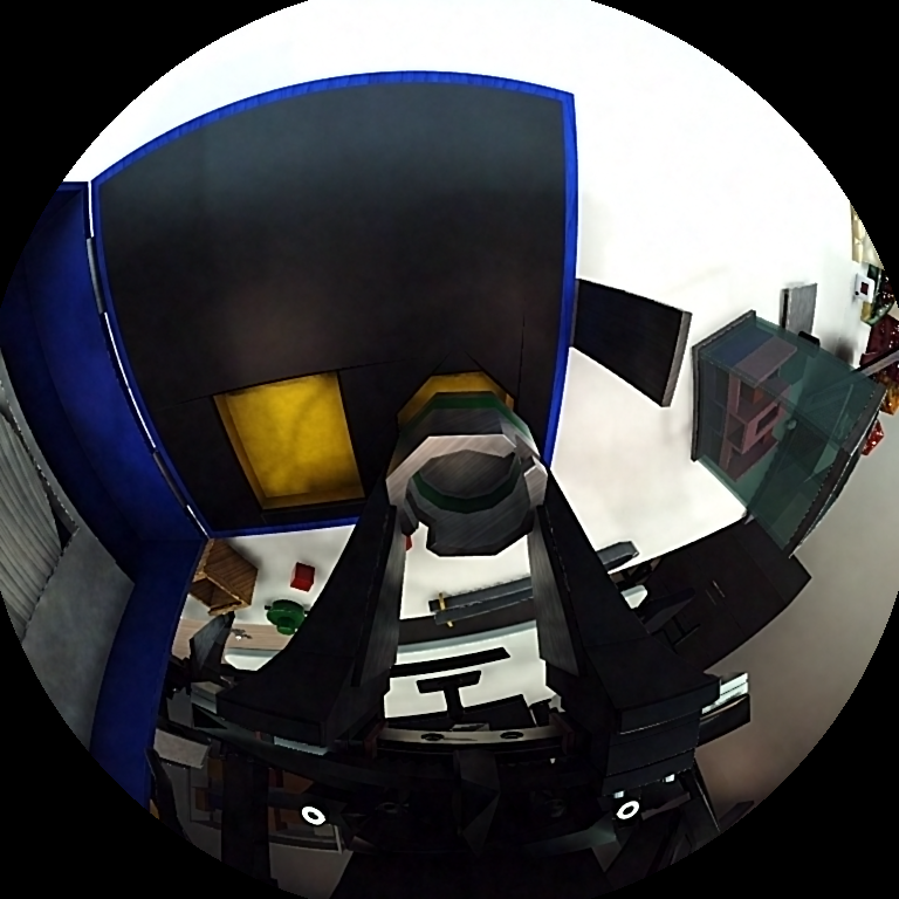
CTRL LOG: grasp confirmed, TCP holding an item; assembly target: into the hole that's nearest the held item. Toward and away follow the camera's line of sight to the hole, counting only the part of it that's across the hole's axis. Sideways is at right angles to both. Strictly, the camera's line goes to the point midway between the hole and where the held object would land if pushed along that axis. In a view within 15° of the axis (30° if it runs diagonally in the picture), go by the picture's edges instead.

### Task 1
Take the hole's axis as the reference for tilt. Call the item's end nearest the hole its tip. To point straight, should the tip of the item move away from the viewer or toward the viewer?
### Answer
toward

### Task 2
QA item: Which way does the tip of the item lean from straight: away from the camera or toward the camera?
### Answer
The tip leans 9° away from the camera.

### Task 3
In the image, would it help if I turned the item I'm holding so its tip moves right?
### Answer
No

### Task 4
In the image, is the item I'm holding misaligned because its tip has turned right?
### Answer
Yes
